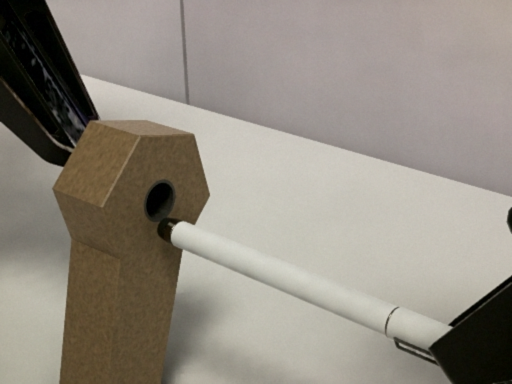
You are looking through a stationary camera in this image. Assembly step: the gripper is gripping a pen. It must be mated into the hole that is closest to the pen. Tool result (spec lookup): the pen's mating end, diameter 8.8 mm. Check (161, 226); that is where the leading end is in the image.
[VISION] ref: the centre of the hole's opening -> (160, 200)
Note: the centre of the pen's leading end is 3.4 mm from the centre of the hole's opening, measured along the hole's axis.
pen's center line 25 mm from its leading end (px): (216, 248)
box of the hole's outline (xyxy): [146, 182, 173, 219]
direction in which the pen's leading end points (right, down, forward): [-0.76, -0.27, 0.60]
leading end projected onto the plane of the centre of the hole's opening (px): (153, 223)
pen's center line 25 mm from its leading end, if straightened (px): (217, 247)
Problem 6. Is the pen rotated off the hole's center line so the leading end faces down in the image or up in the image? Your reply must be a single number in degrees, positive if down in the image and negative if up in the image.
-1.2
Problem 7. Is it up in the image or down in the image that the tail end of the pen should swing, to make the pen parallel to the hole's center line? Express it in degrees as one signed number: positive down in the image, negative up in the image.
-1.2
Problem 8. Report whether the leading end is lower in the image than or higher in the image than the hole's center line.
lower
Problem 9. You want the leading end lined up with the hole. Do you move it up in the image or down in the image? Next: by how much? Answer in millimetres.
7.7 mm up
